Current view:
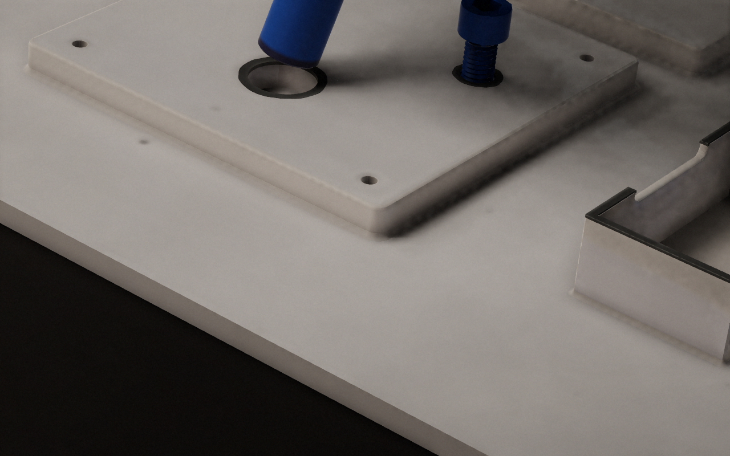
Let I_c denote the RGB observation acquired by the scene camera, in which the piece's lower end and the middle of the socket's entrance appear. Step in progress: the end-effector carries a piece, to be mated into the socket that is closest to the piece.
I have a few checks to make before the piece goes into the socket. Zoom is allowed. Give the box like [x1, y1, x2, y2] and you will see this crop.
[210, 0, 360, 150]
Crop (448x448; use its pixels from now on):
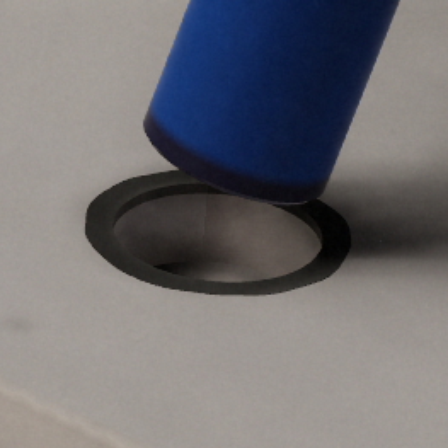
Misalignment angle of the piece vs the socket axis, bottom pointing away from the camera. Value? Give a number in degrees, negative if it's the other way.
-5
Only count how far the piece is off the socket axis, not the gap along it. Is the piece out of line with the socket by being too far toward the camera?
No
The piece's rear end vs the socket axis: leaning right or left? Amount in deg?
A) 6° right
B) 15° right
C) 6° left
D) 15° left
B
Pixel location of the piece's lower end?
(232, 159)
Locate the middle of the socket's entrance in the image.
(217, 232)
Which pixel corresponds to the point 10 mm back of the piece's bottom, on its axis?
(274, 51)
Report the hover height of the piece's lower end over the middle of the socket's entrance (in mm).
6
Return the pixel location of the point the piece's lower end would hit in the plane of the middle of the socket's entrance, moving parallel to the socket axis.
(227, 220)
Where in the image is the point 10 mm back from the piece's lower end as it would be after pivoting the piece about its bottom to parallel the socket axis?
(242, 49)
